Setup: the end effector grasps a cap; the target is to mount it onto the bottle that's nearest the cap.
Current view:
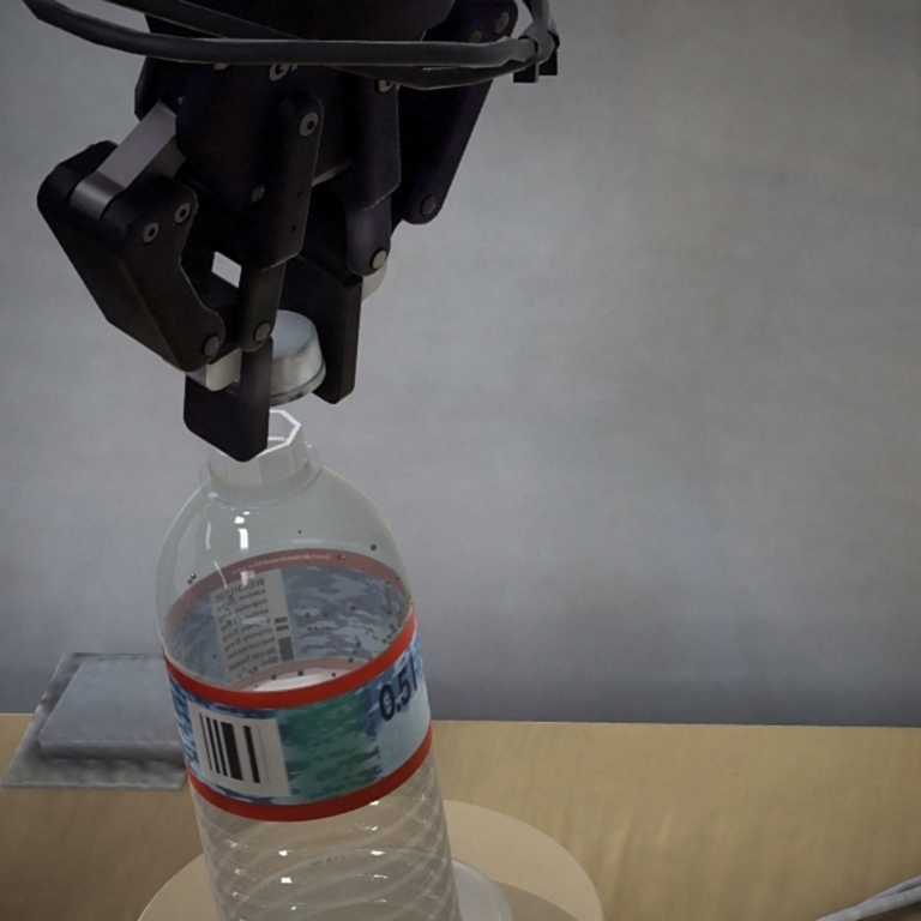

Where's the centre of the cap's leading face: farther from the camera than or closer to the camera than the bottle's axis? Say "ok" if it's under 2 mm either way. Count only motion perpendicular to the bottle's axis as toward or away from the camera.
ok
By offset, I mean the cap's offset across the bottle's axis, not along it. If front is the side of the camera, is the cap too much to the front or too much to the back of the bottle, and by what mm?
Too much to the back, 1.0 mm.
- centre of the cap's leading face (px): (267, 379)
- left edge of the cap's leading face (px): (209, 389)
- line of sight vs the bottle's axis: 60°
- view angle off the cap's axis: 61°
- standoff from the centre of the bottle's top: 13.6 mm
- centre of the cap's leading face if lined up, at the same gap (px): (245, 385)
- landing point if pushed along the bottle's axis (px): (275, 426)
